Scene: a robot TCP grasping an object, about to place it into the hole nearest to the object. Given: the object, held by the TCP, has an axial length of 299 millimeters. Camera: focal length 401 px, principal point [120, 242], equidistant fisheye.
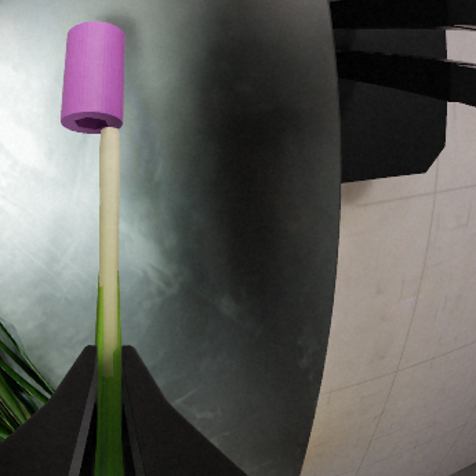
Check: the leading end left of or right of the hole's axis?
right

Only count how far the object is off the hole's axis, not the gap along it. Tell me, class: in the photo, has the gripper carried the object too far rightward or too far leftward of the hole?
It has carried it too far rightward.

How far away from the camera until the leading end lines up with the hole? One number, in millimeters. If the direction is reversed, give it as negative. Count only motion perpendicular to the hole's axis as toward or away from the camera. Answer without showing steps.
10.2

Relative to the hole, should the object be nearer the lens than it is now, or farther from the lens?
Farther

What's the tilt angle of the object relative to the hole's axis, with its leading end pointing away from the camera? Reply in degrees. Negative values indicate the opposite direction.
8
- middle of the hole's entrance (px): [91, 123]
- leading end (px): [110, 127]
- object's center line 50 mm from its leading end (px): [109, 284]
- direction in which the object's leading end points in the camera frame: [0.00, -0.98, 0.22]
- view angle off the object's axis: 61°
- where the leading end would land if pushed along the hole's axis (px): [110, 113]
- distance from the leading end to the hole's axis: 12.0 mm
